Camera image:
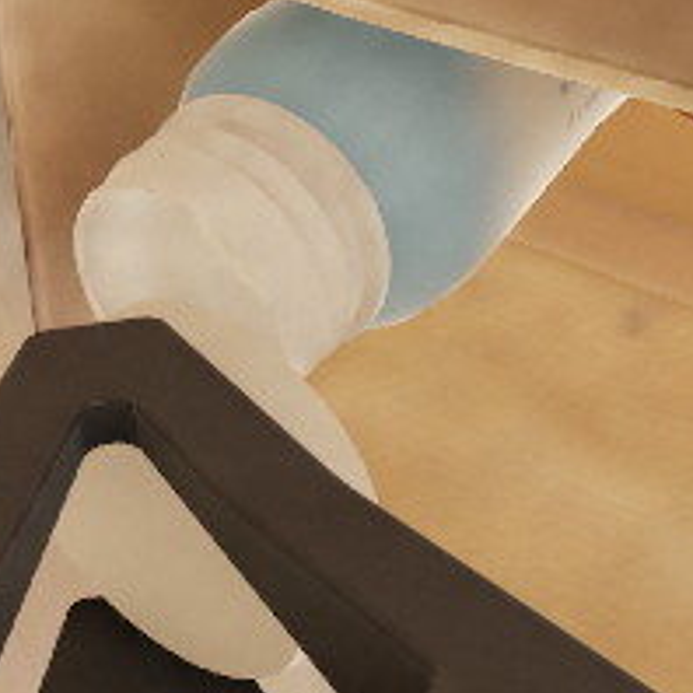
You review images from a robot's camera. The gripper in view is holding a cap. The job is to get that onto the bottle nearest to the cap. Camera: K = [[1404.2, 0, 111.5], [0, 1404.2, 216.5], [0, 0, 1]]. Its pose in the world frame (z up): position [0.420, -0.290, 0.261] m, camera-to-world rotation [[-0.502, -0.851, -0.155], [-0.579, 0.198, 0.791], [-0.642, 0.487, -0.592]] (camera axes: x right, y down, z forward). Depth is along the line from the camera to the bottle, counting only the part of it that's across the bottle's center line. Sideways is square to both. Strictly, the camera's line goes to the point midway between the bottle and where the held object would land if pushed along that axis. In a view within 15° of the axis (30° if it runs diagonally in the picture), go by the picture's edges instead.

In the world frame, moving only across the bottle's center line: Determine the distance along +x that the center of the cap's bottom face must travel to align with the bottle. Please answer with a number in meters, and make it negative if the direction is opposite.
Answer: 0.0128
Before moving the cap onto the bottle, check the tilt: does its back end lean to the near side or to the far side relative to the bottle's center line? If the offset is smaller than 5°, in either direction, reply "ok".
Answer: ok
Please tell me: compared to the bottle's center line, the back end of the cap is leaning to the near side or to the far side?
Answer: Far side
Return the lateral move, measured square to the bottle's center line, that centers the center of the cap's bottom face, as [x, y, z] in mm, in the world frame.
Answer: [12.8, 16.4, 0.0]
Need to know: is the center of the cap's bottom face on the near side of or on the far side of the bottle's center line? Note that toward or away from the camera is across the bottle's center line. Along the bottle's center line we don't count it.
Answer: Near side
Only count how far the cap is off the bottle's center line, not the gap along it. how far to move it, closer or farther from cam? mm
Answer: farther, 11.1 mm
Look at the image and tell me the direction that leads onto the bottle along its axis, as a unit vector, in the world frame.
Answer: [0.00, 0.00, -1.00]
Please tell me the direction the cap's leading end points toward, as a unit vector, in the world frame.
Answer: [0.00, -0.03, -1.00]
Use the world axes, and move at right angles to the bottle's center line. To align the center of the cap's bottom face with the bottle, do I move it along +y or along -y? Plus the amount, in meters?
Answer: 0.0164 m +y
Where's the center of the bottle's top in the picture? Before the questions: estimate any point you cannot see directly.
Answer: (173,301)
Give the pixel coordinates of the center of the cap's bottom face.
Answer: (226,453)
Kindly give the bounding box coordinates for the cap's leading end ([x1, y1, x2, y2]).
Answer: [91, 297, 382, 601]
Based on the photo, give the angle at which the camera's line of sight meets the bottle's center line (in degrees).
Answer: 54
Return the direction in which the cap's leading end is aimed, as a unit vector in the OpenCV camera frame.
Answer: [0.66, -0.49, 0.57]
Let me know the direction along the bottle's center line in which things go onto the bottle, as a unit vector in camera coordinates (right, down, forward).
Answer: [0.64, -0.49, 0.59]
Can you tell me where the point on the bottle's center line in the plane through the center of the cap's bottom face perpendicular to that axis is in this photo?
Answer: (86,374)
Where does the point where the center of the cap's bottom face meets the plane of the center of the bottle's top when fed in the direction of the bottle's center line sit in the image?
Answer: (310,370)
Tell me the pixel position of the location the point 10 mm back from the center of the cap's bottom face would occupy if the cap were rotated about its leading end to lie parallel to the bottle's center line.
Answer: (171,507)
